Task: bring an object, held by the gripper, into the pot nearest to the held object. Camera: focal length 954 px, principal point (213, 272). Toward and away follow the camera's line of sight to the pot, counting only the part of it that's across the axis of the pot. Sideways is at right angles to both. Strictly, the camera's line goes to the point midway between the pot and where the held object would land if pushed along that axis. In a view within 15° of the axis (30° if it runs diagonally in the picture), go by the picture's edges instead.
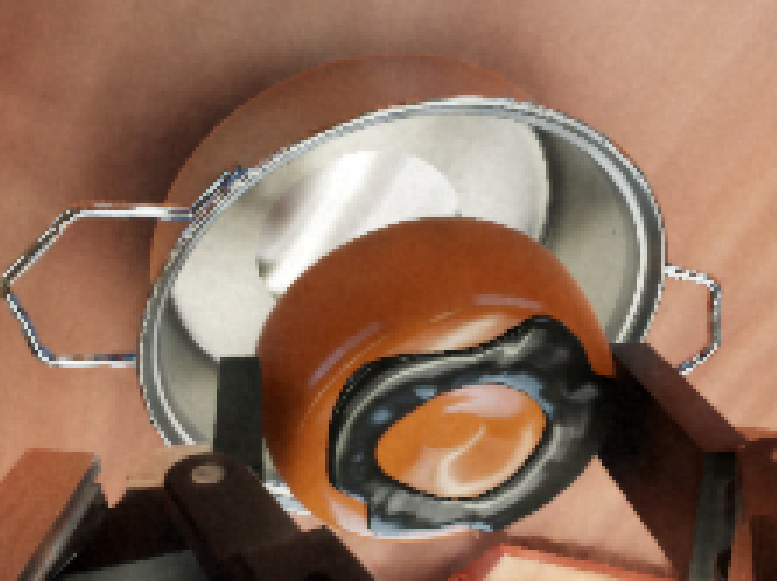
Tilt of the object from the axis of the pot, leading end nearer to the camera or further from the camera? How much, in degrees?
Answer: 1 degree further

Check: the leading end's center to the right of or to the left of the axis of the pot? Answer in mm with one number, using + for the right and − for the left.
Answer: 0.4

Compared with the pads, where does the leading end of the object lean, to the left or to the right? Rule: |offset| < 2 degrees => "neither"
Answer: Left

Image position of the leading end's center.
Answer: (407, 341)

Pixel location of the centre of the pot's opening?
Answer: (405, 341)

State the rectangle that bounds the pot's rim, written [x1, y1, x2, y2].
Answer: [145, 106, 657, 509]

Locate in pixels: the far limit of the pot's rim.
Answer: (471, 484)

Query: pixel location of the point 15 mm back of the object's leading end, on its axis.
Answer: (434, 398)

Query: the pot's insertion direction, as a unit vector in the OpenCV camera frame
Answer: [-0.15, -0.60, 0.78]

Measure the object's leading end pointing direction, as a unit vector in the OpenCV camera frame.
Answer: [-0.15, -0.60, 0.79]

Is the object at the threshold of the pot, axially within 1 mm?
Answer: Yes

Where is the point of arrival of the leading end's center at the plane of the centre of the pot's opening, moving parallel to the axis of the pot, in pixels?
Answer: (406, 340)

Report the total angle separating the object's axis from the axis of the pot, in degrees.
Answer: 1
